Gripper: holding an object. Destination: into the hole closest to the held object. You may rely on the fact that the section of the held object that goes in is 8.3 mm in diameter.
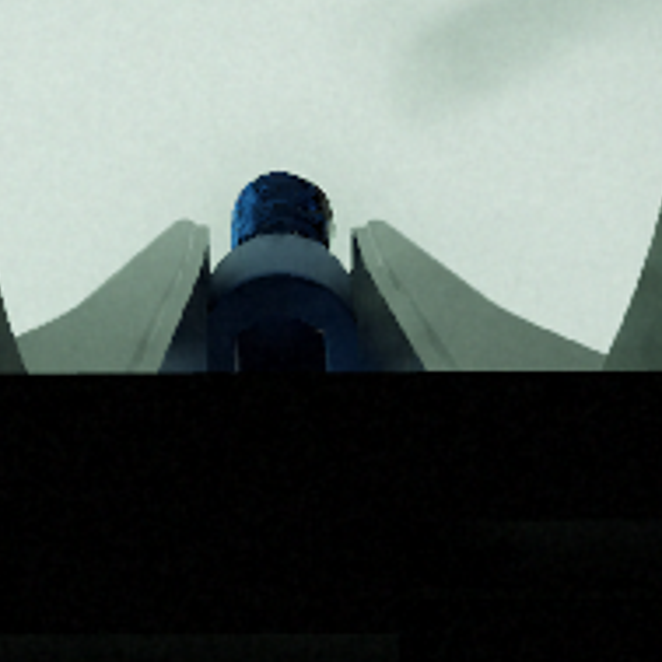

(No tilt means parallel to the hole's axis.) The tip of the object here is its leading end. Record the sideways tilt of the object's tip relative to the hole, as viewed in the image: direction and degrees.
Left, 4°
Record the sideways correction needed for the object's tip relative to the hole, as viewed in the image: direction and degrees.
Right, 4°
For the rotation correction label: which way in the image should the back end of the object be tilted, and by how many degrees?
Left, 4°
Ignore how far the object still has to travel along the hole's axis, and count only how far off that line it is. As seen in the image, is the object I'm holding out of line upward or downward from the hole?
upward
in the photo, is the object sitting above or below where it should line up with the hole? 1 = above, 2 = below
1
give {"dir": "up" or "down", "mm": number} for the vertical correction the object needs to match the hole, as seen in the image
{"dir": "down", "mm": 4.7}
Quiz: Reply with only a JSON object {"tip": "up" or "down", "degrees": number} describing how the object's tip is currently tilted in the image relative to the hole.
{"tip": "up", "degrees": 5}
